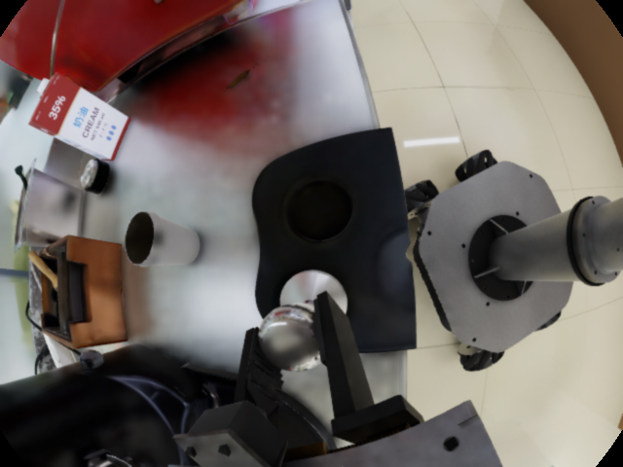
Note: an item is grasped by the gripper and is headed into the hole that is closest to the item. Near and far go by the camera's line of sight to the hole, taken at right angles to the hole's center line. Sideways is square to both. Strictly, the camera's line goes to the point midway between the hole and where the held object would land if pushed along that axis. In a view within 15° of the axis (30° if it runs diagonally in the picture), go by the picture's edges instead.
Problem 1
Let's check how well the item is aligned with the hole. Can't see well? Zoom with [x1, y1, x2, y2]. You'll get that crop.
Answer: [230, 210, 420, 400]
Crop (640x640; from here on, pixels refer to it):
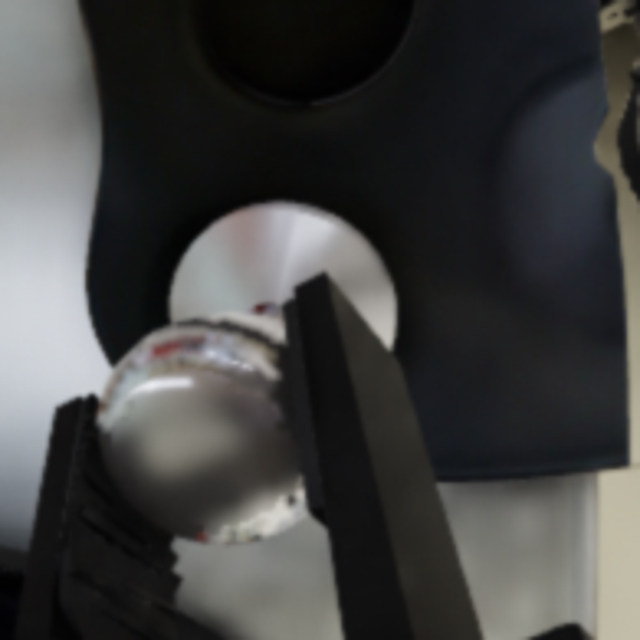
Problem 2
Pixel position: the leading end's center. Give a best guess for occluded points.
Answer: [283, 311]
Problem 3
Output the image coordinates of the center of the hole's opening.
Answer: [257, 322]
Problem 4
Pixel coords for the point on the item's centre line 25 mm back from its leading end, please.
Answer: [266, 343]
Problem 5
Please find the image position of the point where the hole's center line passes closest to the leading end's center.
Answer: [248, 326]
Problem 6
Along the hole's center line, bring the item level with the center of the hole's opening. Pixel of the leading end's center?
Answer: [291, 308]
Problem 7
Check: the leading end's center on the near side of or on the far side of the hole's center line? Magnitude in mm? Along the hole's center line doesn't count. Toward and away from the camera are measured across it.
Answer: 10 mm to the near side
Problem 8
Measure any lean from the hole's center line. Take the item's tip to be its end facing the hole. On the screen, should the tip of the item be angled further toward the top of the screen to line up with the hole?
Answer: No
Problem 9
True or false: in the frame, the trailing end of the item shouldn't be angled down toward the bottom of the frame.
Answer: True
